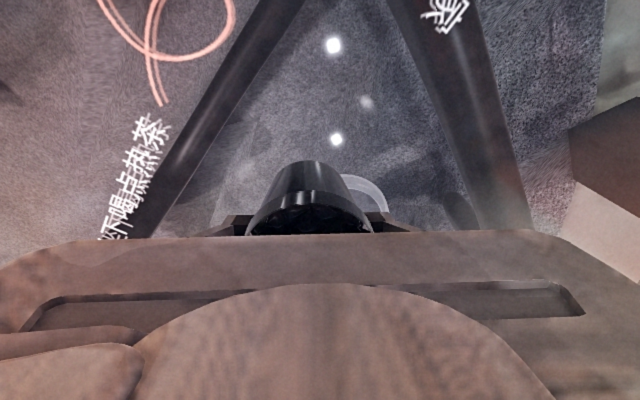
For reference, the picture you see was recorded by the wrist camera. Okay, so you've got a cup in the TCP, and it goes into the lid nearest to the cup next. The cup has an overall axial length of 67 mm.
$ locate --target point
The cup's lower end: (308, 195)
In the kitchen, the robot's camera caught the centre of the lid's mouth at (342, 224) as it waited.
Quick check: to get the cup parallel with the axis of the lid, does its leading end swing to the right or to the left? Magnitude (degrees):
1 deg right
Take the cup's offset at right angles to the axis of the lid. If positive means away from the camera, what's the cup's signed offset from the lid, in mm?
-29.5 mm
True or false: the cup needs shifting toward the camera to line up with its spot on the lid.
False
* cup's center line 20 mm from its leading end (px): (308, 211)
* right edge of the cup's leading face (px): (346, 191)
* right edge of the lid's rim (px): (384, 221)
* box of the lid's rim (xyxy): [301, 188, 383, 256]
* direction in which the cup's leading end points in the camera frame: [-0.05, -0.49, 0.87]
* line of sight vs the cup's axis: 29 deg
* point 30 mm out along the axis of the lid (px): (347, 252)
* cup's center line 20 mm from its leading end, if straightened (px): (308, 211)
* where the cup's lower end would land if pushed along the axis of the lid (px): (308, 192)
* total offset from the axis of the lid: 36.7 mm
